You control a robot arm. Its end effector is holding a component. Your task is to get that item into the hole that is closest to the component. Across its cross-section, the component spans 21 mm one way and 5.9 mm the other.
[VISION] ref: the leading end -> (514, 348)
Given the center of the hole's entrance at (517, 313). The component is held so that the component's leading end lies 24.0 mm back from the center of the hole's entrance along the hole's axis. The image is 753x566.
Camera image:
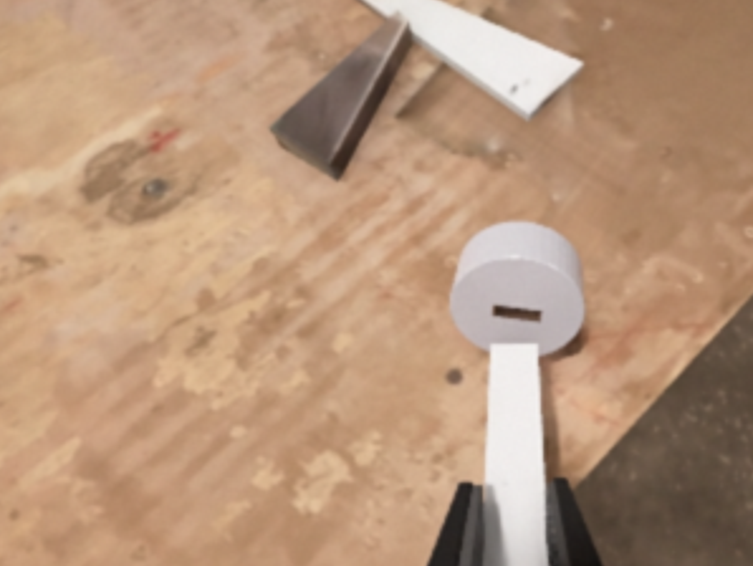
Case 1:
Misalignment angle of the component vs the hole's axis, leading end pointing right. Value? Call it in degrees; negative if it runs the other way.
-4
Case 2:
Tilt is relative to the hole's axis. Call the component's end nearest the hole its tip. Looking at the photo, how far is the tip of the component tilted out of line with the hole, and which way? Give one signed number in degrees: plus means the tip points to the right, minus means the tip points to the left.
-4°
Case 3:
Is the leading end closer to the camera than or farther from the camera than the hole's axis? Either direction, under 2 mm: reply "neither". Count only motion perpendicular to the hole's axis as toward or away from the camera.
neither
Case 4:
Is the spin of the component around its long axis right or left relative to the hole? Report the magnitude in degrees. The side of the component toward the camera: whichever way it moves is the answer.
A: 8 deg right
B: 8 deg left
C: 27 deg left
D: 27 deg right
B
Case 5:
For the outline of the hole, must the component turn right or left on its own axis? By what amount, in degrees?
8 deg right
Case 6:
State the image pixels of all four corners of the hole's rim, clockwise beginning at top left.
(495, 305), (539, 311), (537, 321), (494, 315)
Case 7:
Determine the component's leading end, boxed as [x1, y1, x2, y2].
[490, 343, 537, 353]
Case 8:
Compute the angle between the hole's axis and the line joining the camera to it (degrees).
43
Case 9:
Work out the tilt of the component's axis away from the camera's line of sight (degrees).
47
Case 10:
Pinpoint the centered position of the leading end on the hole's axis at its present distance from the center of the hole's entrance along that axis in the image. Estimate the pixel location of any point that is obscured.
(513, 349)
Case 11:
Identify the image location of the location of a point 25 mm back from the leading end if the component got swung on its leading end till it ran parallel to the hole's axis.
(510, 392)
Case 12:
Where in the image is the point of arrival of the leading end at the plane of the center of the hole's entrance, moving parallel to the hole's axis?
(517, 312)
